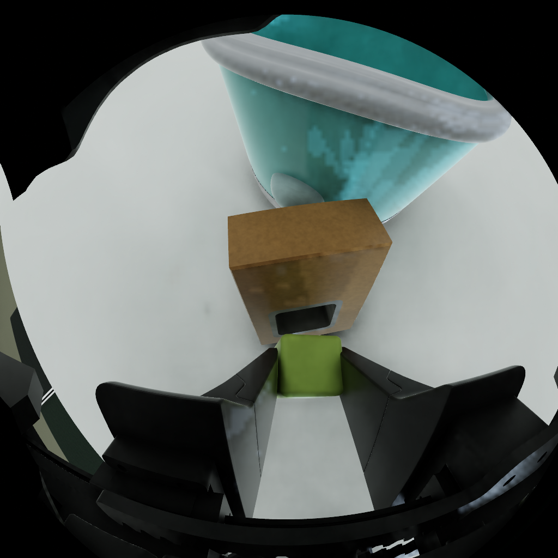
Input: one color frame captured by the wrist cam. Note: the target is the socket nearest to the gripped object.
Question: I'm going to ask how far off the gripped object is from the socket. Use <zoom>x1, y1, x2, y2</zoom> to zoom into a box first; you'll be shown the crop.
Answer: <zoom>210, 280, 360, 430</zoom>
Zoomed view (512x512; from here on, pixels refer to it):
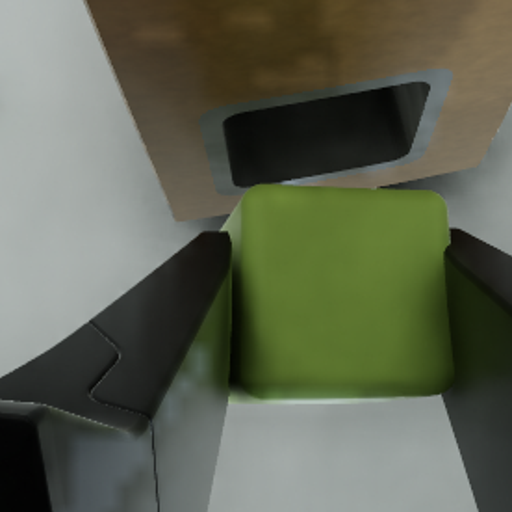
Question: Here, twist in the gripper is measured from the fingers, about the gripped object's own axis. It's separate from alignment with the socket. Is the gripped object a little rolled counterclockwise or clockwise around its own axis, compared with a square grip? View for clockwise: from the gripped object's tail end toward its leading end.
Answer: Clockwise
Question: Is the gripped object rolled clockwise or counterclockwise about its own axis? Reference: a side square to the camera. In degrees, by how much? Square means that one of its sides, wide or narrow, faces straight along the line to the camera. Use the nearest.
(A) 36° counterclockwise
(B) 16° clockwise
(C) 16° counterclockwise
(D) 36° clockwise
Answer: B
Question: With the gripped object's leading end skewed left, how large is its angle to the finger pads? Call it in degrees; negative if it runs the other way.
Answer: 0
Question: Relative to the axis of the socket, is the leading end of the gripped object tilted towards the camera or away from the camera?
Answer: Towards
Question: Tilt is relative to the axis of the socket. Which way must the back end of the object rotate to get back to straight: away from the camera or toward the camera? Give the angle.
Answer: Toward the camera, 2°
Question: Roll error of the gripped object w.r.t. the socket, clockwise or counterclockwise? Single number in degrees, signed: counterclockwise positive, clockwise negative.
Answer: -13
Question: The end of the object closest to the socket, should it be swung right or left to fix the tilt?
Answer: It should be swung left.
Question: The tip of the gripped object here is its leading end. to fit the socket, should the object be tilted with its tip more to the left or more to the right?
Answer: left
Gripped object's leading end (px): [324, 209]
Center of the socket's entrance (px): [325, 140]
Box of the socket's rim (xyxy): [219, 77, 433, 189]
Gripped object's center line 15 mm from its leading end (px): [326, 318]
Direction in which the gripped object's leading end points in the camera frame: [0.01, -0.87, 0.49]
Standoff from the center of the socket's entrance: 10.0 mm
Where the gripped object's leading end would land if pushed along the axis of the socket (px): [310, 143]
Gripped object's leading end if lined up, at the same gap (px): [339, 206]
